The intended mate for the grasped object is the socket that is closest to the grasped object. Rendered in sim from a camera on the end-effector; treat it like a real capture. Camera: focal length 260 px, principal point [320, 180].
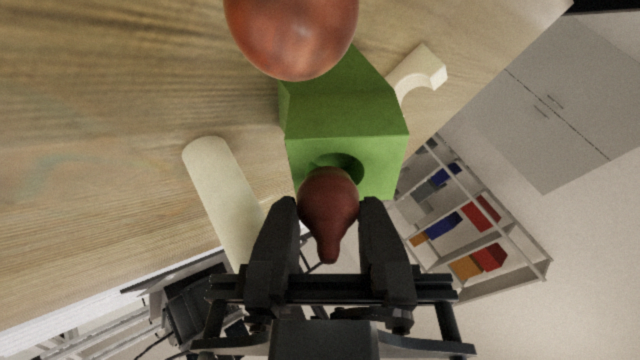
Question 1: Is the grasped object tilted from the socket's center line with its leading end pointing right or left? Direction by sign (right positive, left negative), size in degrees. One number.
0
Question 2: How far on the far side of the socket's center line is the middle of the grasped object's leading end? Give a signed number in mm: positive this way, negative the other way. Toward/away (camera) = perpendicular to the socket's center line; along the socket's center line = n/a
0
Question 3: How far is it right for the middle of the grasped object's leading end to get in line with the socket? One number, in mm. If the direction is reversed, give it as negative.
+4
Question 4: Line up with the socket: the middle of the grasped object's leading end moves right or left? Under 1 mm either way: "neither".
right
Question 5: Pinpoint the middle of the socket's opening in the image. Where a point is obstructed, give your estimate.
[334, 174]
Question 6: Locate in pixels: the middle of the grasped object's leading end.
[327, 182]
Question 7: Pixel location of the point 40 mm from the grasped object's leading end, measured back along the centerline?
[328, 251]
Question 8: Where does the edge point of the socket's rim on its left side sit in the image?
[304, 175]
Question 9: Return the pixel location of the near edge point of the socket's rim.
[334, 152]
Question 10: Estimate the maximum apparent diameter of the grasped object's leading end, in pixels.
48 px
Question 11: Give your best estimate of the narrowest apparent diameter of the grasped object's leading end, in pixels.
32 px
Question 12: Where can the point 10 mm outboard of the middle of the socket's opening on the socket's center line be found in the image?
[335, 188]
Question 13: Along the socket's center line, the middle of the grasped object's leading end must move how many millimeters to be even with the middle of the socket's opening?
5 mm
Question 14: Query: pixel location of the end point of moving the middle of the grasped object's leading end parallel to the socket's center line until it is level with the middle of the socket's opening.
[327, 174]
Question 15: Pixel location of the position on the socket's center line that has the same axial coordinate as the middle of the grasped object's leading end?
[334, 181]
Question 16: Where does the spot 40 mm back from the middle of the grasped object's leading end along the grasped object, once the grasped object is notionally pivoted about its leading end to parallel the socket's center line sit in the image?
[329, 251]
